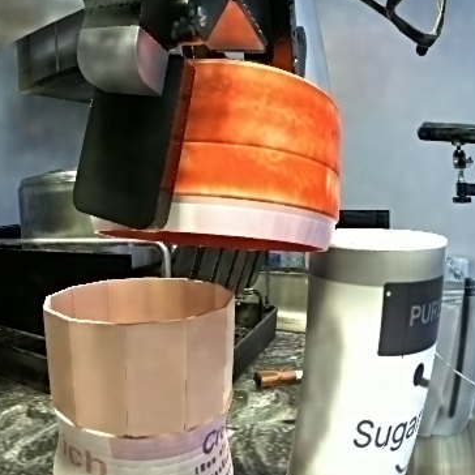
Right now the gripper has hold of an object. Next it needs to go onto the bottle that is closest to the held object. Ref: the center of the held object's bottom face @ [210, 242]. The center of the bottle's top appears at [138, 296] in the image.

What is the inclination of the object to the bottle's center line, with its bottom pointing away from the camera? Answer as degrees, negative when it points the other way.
-9
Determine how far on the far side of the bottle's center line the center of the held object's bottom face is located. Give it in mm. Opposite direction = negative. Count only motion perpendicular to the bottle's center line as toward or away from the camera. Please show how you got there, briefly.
Bottom at [210, 242], bottle at [138, 296]
Gap along the axis ≈ 19.5 mm
Pushed straight on, it lands at [211, 309]
Its miss has a component of 15.5 px closer to the camera
Scale that way ≈ 0.8 px/mm
Offset = 15.5 / 0.8 = 19.4 mm
Final answer: -19.4
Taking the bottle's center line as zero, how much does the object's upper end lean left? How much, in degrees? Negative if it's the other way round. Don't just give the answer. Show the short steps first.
Bottom at [210, 242]
30 mm back along its center line: [215, 138]
If it were straight, that would be at [204, 134]
The difference has a component of 12.4 px right
At about 3.45 px/mm, that's 12.4 / 3.45 = 3.6 mm
Its upper end leans asin(3.6 / 30) = 7° that way, so its bottom points left
Final answer: -7
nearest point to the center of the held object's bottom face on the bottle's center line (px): [136, 238]
